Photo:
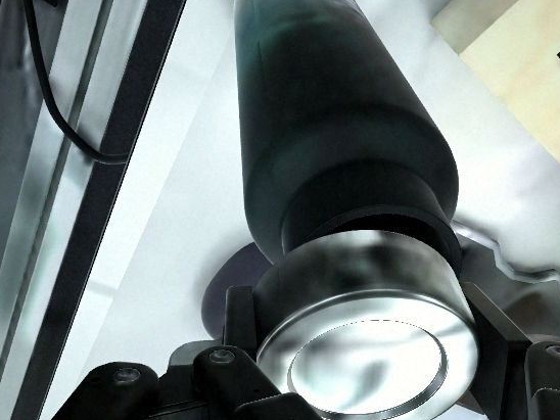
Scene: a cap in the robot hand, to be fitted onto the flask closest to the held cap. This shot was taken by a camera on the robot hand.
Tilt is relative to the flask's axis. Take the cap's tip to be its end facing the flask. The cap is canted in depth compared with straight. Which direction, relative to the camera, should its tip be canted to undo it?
Away from the camera
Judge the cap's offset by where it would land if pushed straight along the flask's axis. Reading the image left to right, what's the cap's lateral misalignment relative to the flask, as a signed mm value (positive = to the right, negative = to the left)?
-8 mm
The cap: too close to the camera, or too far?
Too far
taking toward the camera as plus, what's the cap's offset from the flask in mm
-2 mm
